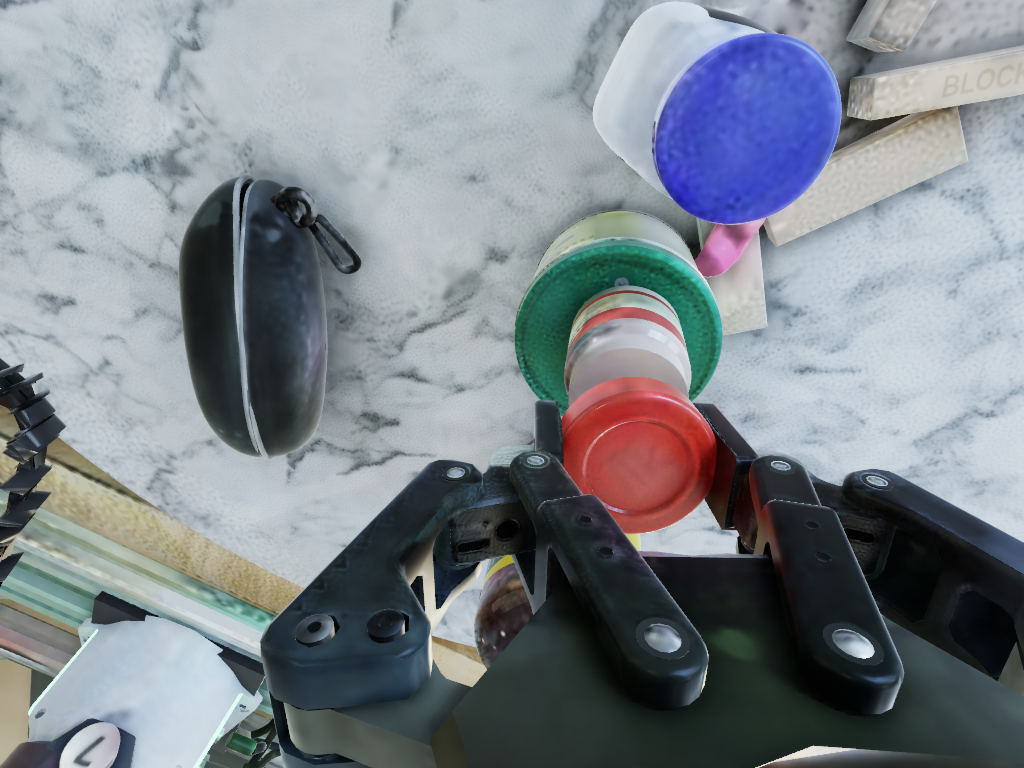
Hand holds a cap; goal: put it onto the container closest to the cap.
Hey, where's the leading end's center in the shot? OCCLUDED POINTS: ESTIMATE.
x=628, y=445

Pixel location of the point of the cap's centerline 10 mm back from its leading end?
x=635, y=462

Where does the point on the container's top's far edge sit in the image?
x=629, y=448

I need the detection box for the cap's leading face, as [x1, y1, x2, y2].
[554, 376, 704, 508]

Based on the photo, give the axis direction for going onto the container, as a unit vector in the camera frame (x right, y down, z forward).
[0.16, -0.50, 0.85]

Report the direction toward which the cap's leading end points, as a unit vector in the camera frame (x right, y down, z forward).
[0.03, -0.35, 0.93]

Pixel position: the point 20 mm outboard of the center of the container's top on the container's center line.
x=628, y=435

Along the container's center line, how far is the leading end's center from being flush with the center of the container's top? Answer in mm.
25.8 mm

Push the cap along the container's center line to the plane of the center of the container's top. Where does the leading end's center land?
x=626, y=400

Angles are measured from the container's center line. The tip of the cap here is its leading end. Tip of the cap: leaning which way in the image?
Left

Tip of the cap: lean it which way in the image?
Right

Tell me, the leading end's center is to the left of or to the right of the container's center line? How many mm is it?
0.1 mm left

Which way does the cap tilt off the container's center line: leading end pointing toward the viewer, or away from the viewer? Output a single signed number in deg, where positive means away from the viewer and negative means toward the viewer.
9

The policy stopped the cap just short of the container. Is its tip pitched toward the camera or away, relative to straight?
Its tip is pitched away from the camera.
